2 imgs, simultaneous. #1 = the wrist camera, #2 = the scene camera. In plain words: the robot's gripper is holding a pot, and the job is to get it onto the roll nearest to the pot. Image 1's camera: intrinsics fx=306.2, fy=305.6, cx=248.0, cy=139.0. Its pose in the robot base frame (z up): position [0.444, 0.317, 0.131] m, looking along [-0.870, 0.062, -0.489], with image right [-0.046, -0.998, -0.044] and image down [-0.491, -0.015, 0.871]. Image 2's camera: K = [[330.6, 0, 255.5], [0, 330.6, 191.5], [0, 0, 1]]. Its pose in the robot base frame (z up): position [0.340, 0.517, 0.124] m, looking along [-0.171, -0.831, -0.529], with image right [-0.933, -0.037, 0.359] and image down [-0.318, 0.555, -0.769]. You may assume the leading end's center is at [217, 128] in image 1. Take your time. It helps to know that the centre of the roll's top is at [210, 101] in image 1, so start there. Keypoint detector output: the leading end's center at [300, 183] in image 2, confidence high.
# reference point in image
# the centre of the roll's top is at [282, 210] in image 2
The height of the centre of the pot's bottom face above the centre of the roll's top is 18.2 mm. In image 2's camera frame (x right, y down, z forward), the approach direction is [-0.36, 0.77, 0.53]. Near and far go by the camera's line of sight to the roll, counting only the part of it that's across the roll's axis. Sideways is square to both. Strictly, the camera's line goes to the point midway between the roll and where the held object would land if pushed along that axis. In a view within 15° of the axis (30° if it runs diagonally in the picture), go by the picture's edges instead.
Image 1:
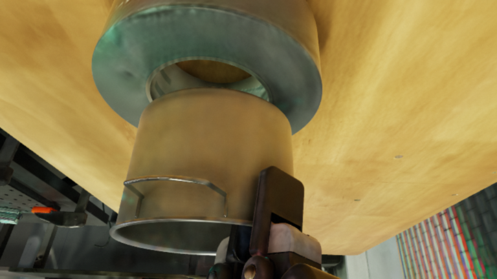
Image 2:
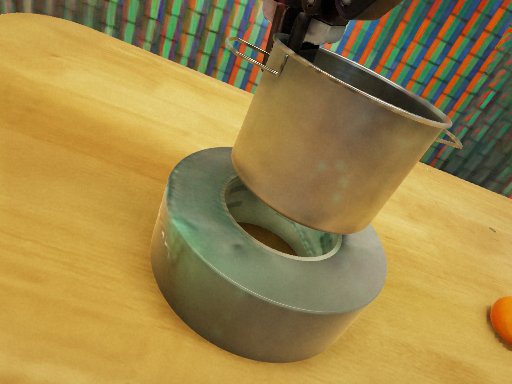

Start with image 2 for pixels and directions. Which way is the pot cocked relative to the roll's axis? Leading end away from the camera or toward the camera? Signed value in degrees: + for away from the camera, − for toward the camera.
-2
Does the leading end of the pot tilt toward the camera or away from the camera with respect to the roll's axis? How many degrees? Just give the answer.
toward, 2 deg
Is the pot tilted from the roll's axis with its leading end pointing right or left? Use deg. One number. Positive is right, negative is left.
-1
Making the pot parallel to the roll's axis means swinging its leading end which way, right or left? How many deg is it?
right, 1 deg
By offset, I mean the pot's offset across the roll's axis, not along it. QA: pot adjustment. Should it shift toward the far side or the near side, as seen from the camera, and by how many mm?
Near side, 7 mm
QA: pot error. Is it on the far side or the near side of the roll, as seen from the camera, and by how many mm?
Far side, 7 mm
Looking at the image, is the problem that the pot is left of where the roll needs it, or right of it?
It's right of it.
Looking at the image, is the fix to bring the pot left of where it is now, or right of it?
The fix is to bring it left.
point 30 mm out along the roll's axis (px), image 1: [204, 142]
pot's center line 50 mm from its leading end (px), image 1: [211, 208]
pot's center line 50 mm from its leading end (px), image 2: [343, 108]
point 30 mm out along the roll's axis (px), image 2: [304, 170]
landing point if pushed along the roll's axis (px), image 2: [288, 206]
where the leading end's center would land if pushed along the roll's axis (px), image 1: [219, 104]
